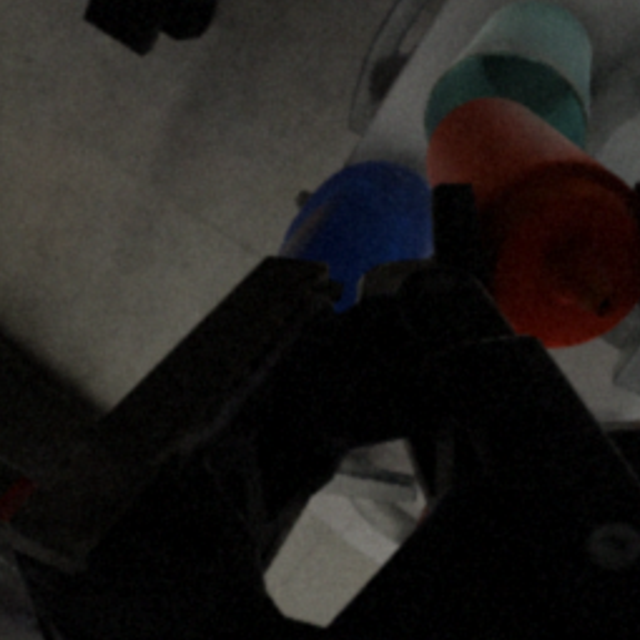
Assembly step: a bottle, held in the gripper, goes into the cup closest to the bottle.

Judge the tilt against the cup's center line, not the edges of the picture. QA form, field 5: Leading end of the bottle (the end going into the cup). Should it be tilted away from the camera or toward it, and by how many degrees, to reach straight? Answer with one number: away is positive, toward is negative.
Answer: -20°

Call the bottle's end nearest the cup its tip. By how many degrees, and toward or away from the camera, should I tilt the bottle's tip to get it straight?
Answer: 20 degrees, toward the camera.

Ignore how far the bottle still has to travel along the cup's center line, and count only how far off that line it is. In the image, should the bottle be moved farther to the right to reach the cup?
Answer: Yes

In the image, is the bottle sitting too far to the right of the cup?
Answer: No

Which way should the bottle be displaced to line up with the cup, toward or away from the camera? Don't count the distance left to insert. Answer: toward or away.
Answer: toward

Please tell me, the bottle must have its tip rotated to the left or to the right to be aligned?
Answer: To the right.

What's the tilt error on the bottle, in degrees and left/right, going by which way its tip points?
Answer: 13° left
